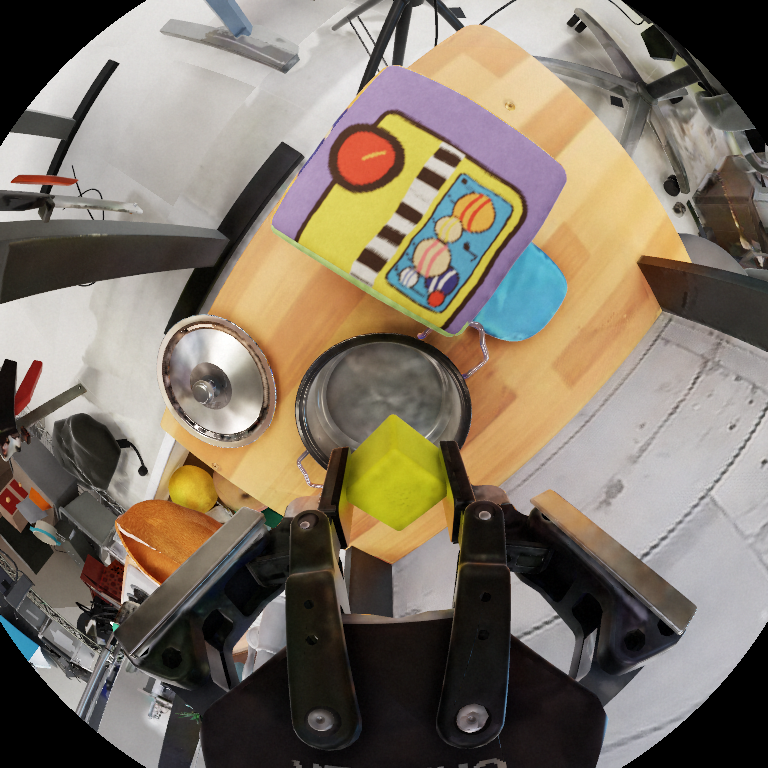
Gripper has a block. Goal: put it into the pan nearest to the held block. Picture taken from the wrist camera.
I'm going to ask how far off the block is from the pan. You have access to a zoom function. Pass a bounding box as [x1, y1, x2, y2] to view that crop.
[170, 230, 520, 580]
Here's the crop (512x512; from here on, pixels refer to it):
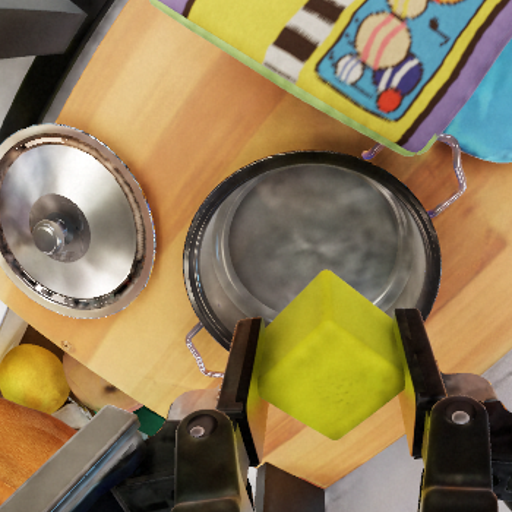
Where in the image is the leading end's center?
[329, 325]
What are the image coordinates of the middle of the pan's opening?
[311, 280]
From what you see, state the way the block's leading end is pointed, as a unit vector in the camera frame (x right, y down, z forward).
[0.01, -0.36, 0.93]
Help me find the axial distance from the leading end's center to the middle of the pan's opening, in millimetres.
39.7 mm
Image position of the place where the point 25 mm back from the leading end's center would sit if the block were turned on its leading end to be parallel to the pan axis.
[331, 381]
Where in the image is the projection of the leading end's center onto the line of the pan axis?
[309, 343]
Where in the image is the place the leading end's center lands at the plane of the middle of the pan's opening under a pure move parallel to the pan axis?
[327, 265]
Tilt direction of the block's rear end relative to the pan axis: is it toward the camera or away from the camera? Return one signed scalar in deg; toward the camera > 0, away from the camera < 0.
1.2
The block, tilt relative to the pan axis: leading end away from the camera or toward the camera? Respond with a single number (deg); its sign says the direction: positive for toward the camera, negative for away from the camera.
-1.2
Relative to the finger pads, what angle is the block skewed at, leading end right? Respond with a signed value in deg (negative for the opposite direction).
-0.2
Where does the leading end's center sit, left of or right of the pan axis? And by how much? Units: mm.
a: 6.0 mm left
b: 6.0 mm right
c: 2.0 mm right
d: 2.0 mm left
b
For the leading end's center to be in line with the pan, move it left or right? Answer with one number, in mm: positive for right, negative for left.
-6.0
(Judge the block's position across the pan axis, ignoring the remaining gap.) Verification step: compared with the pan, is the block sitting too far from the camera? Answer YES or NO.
NO
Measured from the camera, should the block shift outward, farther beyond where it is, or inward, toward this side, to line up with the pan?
Outward
